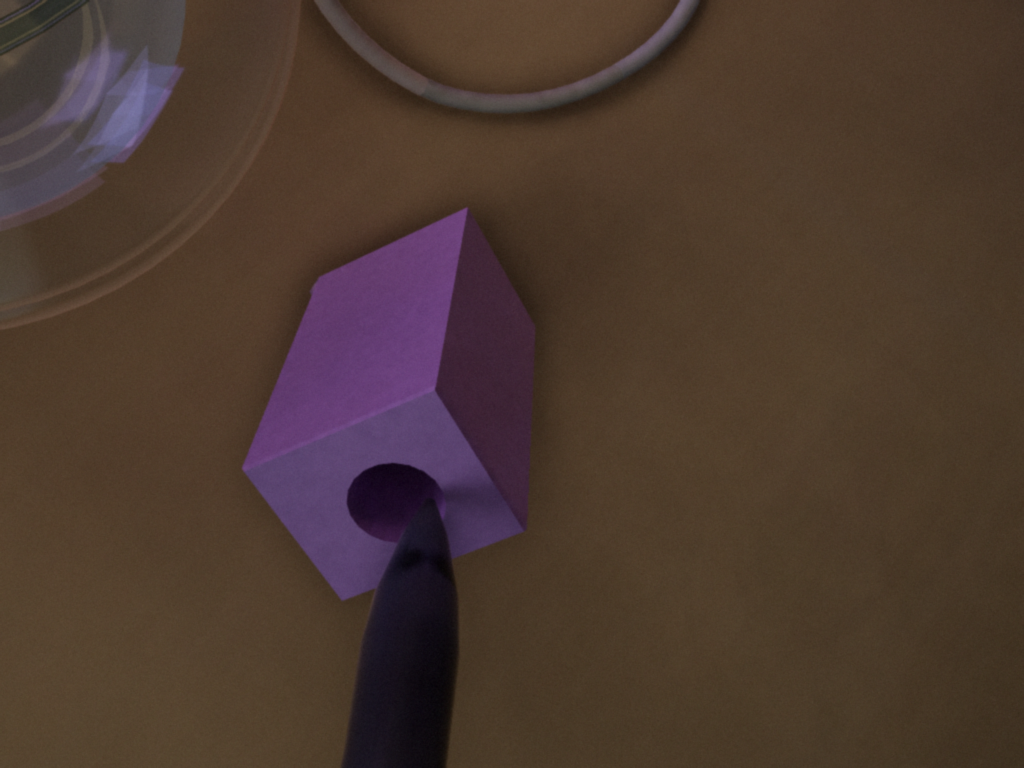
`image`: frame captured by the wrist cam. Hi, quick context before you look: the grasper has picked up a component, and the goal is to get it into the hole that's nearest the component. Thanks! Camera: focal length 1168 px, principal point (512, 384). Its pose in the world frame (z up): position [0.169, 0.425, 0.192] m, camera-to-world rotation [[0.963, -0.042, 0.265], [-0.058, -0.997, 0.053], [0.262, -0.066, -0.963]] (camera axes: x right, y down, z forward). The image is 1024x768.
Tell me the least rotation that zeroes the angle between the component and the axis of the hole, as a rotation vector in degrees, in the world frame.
[-2, 0, -1]
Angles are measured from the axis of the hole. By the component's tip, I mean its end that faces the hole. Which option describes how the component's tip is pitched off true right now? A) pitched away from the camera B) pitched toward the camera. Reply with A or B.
B
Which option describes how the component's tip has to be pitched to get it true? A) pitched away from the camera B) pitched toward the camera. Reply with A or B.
A
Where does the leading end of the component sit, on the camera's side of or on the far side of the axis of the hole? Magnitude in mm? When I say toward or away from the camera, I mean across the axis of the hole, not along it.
camera's side, 2.3 mm
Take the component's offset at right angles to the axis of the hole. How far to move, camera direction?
2.3 mm away from the camera.
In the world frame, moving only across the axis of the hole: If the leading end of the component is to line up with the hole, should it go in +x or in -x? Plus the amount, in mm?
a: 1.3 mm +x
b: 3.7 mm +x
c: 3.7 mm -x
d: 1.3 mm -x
c
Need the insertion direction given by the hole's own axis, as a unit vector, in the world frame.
[0.28, 0.56, -0.78]
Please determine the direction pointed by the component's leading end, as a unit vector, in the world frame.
[0.27, 0.60, -0.76]
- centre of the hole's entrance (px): (396, 503)
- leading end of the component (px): (429, 502)
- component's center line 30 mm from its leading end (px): (402, 711)
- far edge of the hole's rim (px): (389, 542)
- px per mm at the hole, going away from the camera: 6.9
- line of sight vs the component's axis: 40 deg
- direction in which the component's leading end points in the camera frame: [0.03, -0.56, 0.83]
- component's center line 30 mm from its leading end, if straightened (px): (397, 701)
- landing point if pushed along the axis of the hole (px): (431, 493)
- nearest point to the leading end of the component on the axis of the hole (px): (394, 512)
